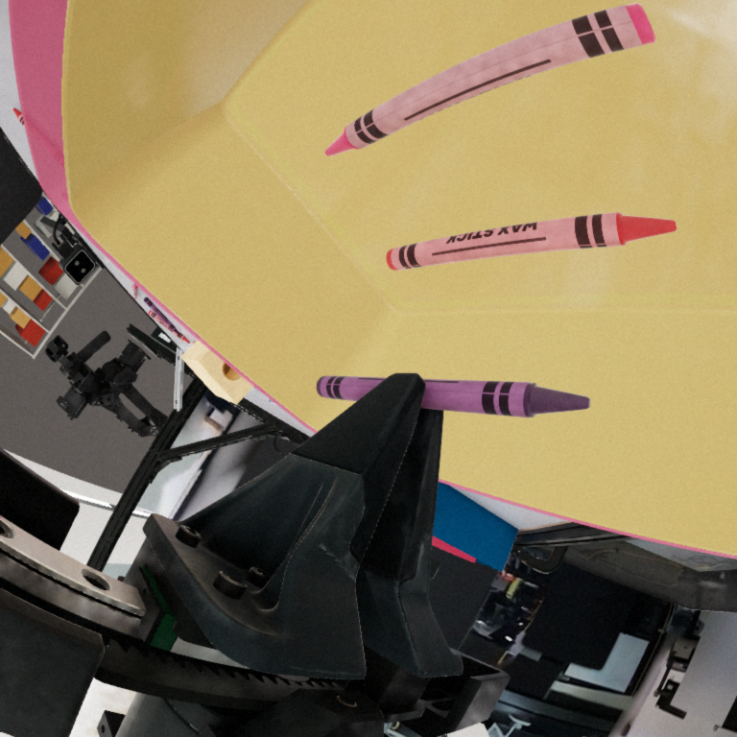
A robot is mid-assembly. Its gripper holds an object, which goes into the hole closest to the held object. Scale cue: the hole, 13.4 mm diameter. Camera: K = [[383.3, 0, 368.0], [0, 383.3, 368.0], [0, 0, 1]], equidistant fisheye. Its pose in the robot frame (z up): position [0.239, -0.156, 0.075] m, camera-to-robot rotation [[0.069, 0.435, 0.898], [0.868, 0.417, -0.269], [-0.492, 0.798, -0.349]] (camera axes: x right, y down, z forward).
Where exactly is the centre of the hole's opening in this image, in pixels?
[233, 368]
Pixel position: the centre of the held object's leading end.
[324, 386]
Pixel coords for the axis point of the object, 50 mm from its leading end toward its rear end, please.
[433, 394]
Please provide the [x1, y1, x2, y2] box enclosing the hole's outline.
[222, 356, 244, 380]
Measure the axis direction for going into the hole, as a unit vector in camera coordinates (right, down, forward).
[-0.66, -0.08, 0.74]
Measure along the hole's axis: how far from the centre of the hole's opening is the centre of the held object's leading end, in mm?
84 mm
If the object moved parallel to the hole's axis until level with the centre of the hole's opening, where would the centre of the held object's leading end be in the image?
[237, 367]
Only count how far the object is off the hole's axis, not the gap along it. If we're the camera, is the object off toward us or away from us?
away from us
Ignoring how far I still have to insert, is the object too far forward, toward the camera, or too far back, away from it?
It's too far back.
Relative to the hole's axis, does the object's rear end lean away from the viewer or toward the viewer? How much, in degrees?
0°
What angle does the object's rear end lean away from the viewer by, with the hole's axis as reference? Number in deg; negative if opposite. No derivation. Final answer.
0
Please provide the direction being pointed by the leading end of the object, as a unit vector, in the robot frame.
[0.61, -0.79, 0.07]
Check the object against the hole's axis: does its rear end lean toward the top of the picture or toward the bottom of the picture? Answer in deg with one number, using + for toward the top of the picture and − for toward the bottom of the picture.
5
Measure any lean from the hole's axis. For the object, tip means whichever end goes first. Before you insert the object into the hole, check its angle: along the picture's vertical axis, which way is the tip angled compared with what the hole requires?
Down
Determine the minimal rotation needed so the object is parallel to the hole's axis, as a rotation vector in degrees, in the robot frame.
[3, 2, -2]
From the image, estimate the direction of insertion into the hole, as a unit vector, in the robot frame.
[0.58, -0.81, 0.00]
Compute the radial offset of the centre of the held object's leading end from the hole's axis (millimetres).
2 mm
